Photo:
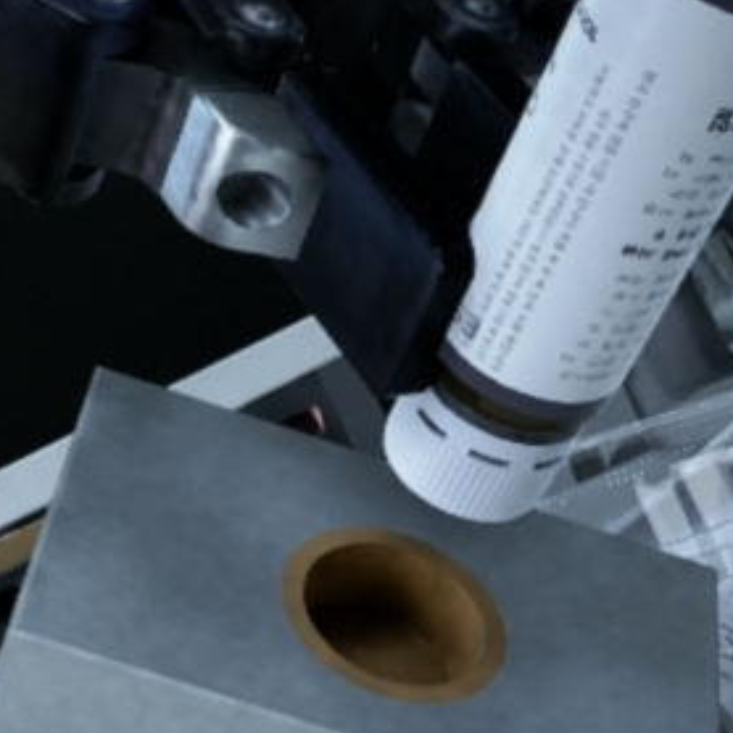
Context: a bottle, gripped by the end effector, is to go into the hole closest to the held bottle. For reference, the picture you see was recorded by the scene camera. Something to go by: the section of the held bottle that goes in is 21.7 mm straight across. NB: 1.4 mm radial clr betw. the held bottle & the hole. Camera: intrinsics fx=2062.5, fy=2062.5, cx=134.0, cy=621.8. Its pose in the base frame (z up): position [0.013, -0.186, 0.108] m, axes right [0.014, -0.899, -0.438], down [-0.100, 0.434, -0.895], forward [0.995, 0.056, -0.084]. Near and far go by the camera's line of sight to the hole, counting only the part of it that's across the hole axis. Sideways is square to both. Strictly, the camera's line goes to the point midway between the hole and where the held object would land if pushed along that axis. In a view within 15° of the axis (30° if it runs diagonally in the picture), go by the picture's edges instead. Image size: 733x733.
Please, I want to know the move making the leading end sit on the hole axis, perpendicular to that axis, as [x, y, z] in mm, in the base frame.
[-7.7, 5.2, -3.7]
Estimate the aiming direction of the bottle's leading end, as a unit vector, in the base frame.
[0.63, 0.56, -0.54]
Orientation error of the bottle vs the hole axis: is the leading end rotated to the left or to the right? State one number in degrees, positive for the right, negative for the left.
-1
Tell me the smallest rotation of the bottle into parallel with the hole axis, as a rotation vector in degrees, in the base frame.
[-1, 0, -1]
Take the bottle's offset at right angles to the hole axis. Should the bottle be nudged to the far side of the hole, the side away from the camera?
No
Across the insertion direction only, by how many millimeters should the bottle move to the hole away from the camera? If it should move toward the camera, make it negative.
-10 mm
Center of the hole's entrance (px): (394, 612)
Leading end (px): (461, 464)
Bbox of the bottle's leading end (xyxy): [381, 405, 540, 525]
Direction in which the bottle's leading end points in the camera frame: [-0.26, 0.66, 0.70]
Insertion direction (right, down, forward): [-0.24, 0.66, 0.71]
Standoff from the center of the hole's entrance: 18 mm
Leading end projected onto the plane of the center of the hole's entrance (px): (411, 564)
